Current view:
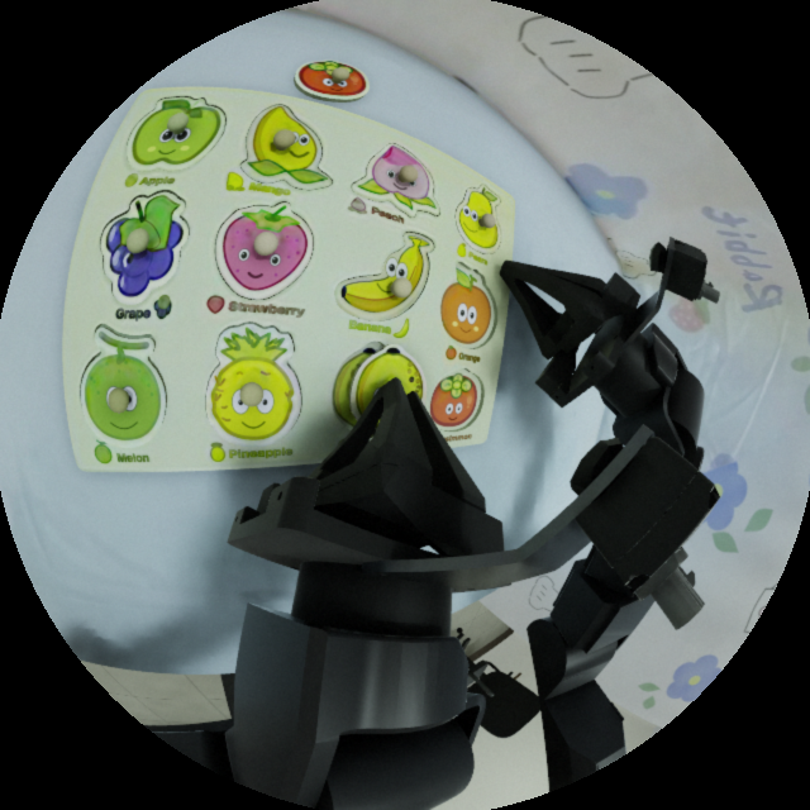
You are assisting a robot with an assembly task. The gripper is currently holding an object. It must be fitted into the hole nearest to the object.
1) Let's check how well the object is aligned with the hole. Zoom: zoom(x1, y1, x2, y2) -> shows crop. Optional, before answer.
zoom(270, 290, 470, 490)
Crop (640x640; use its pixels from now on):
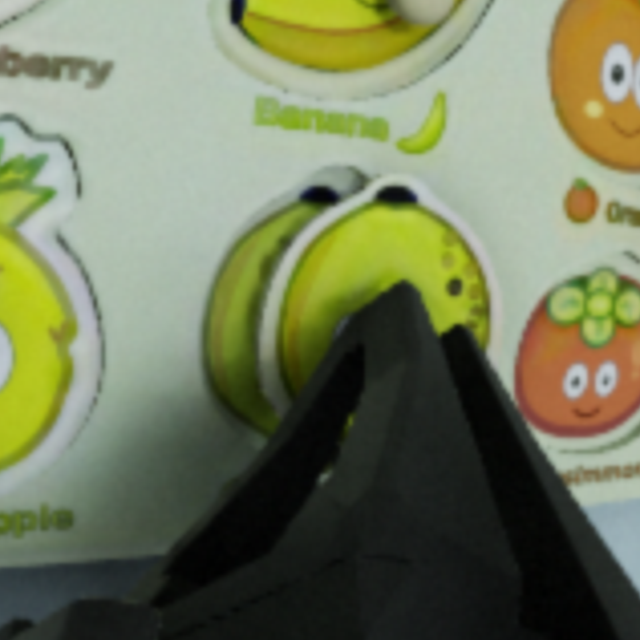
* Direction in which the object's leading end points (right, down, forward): [-0.45, -0.19, 0.87]
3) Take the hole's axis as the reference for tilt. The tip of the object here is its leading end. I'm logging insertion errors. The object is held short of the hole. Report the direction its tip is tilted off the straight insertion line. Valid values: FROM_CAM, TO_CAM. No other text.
FROM_CAM
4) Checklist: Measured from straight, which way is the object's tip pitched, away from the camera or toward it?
The tip is pitched 6.5° away from the camera.
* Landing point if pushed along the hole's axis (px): [370, 327]
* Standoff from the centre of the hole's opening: 3.8 mm
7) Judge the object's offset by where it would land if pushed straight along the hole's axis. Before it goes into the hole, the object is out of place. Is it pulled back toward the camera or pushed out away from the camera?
Pushed out
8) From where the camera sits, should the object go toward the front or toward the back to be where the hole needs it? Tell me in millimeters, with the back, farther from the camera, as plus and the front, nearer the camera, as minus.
-9.0 mm
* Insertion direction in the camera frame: [-0.54, -0.24, 0.81]
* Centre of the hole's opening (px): [326, 326]
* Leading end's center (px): [380, 331]
